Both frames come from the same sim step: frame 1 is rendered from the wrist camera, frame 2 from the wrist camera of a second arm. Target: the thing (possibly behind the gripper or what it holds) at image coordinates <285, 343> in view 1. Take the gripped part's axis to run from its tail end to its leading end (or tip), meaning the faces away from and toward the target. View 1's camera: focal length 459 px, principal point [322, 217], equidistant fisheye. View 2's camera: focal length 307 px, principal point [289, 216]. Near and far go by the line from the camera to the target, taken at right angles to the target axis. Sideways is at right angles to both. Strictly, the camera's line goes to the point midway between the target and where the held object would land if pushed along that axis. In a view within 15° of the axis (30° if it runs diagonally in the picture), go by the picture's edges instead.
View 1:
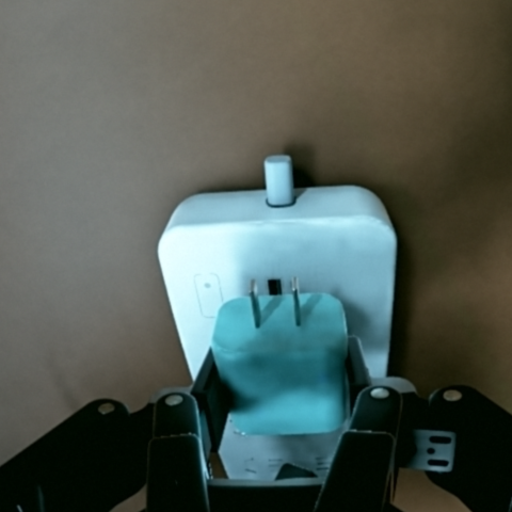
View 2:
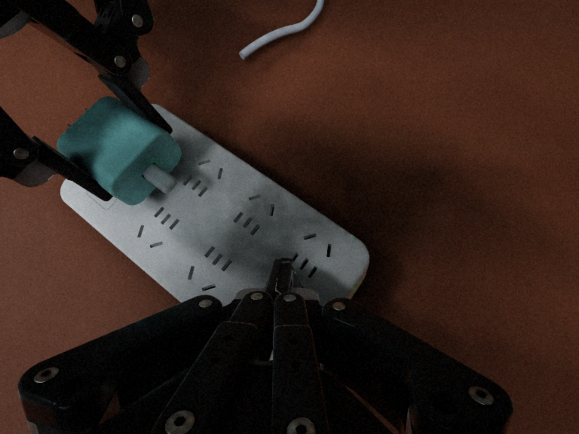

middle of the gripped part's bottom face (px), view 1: [284, 338]
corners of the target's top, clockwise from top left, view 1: [151, 231], [398, 217], [383, 417], [207, 425]
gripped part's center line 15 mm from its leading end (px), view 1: [284, 367]
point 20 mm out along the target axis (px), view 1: [284, 379]
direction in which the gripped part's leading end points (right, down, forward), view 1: [-0.05, -0.47, 0.88]
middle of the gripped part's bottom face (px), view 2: [136, 163]
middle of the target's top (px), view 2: [160, 185]
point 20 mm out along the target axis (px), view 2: [144, 170]
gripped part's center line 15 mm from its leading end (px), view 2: [122, 150]
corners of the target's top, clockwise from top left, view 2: [51, 191], [148, 96], [274, 180], [176, 299]
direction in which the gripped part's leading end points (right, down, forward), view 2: [0.06, 0.32, 0.95]
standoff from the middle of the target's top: 11.8 mm
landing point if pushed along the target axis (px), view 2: [146, 172]
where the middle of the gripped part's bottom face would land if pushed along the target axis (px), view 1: [285, 317]
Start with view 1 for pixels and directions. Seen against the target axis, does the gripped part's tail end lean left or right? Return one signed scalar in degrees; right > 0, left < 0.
0
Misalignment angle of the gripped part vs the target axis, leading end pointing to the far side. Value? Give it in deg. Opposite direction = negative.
0
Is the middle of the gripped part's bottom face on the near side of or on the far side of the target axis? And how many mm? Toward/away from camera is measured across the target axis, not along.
near side, 13.9 mm
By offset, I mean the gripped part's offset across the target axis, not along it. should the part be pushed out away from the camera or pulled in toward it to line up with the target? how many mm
pushed out away from the camera, 13.9 mm
